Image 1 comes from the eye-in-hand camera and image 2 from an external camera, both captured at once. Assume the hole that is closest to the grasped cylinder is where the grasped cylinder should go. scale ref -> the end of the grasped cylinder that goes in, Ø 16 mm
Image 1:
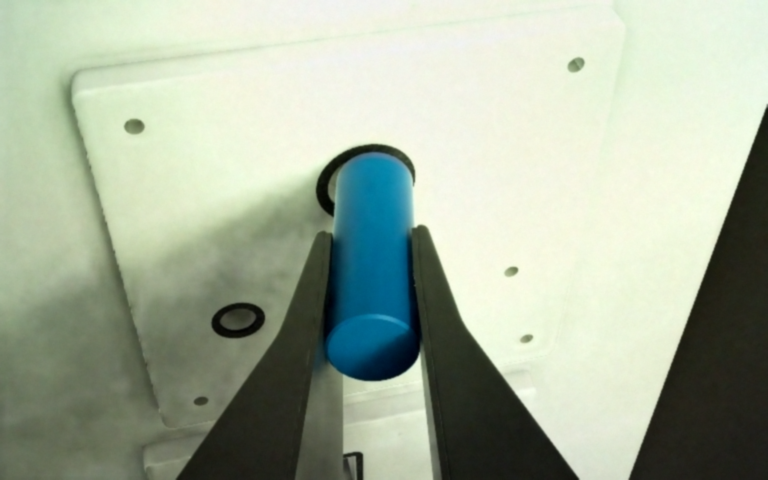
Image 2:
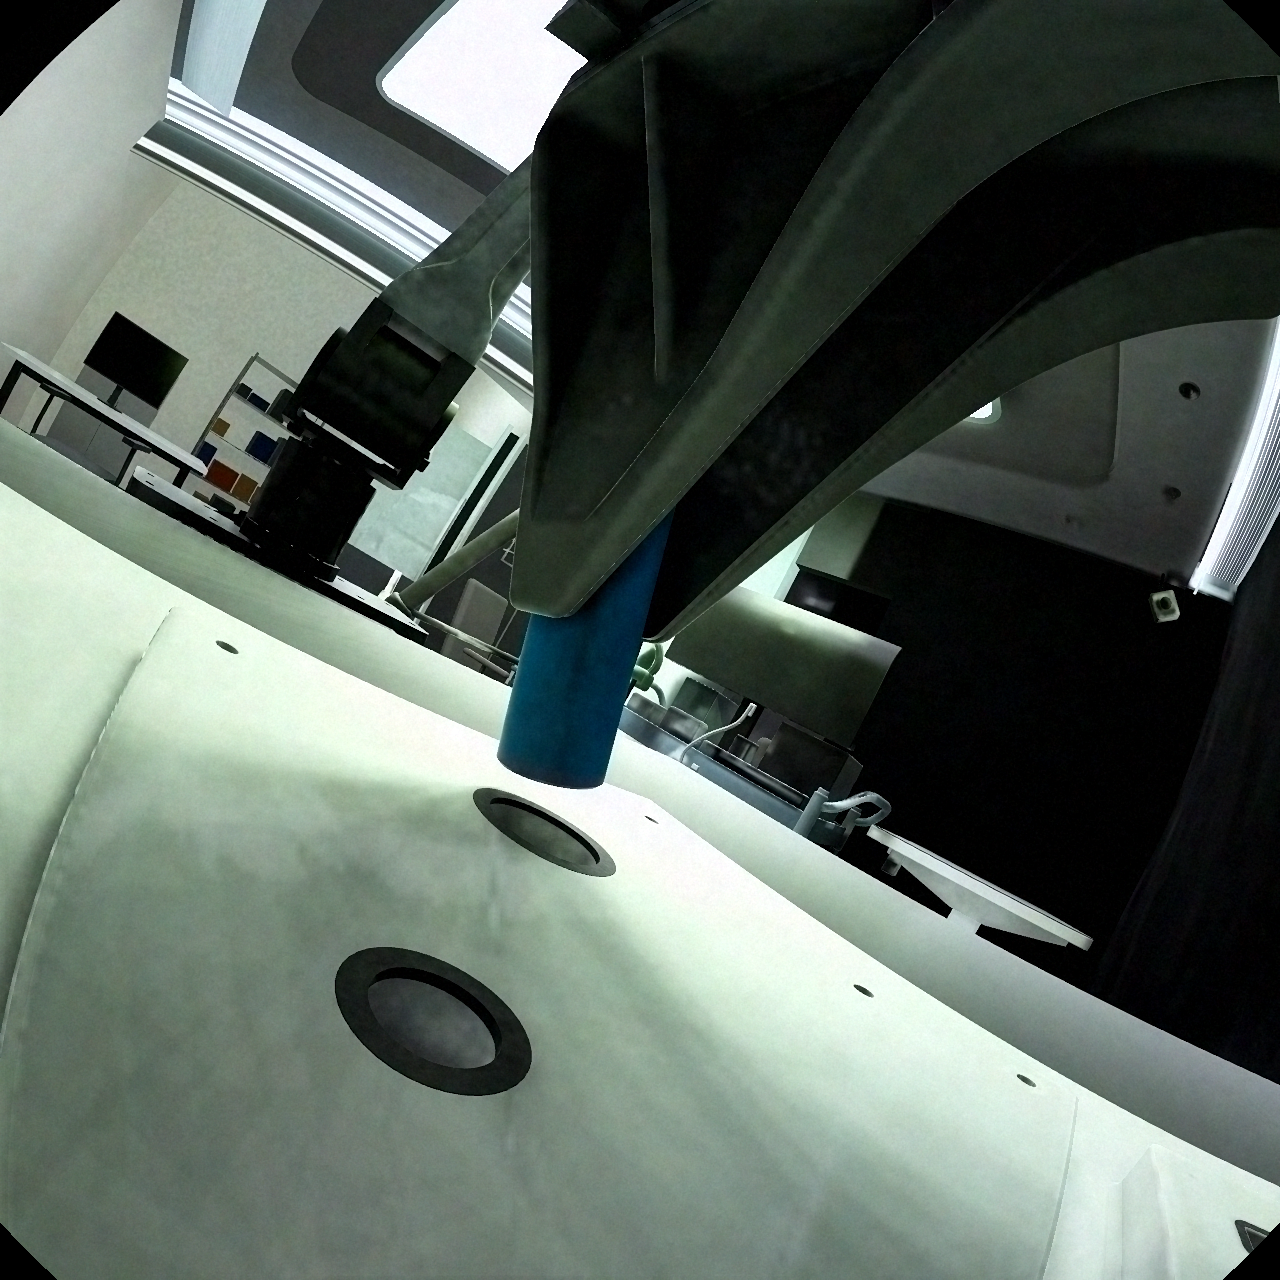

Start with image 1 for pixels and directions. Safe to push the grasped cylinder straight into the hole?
Not yet. Swing the grasped cylinder's rear end 11° right and 9° farther from the camera, pivoting on its leading end. Shift the grasped cylinder 2 mm left and 6 mm farther from the camera. Then guide it straight in.
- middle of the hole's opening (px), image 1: [366, 184]
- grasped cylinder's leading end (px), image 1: [374, 182]
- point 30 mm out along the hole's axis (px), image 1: [400, 283]
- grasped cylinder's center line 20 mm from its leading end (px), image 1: [374, 242]
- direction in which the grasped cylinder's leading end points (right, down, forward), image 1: [0.00, -0.63, 0.78]
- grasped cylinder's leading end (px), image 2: [549, 771]
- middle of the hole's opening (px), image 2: [545, 830]
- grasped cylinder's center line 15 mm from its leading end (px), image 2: [575, 671]
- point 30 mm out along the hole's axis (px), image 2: [652, 641]
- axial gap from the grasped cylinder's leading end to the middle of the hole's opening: 7 mm
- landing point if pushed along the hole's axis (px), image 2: [527, 809]
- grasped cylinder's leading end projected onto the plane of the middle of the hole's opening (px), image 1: [367, 162]
